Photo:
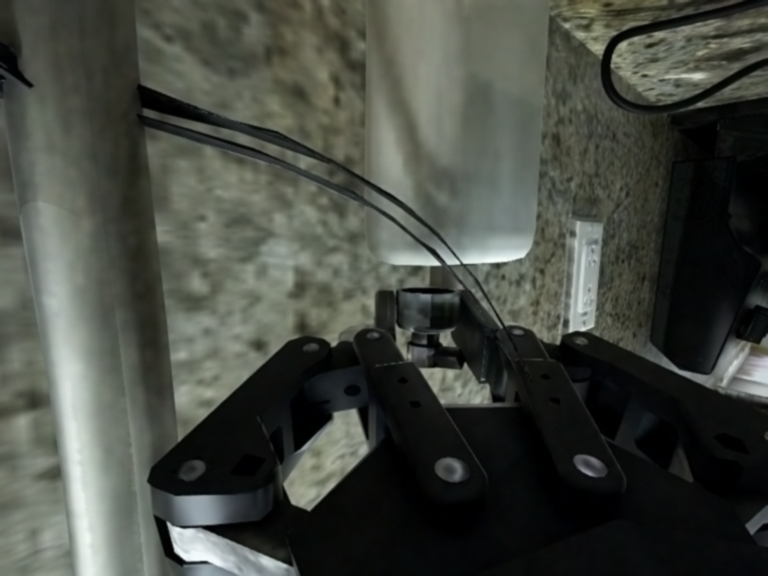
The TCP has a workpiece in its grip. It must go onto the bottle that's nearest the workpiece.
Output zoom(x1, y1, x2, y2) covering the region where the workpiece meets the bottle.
zoom(370, 260, 520, 410)
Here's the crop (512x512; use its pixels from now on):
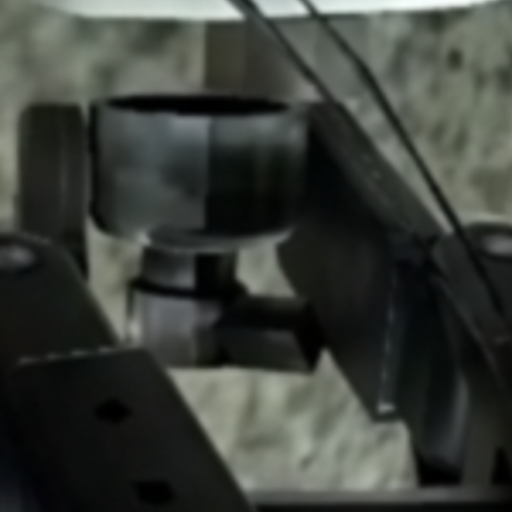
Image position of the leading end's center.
[197, 100]
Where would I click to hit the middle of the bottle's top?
[286, 89]
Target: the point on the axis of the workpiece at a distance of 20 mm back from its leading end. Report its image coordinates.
[188, 267]
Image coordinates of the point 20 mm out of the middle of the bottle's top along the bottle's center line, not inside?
[278, 255]
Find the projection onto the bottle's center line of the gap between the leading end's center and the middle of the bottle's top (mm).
1.3
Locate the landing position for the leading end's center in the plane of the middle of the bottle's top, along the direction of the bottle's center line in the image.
[197, 88]
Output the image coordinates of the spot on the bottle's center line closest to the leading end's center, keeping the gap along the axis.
[286, 100]
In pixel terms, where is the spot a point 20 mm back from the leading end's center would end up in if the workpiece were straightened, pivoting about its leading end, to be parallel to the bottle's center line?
[190, 267]
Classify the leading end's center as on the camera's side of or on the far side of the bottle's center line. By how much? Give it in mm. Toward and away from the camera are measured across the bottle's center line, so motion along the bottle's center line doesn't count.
Can't tell exactly from this view: somewhere between 5.0 mm to the camera's side and 8.0 mm to the far side. I'd look again from closer, or from another side.
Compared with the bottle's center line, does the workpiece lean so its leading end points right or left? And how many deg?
1° right
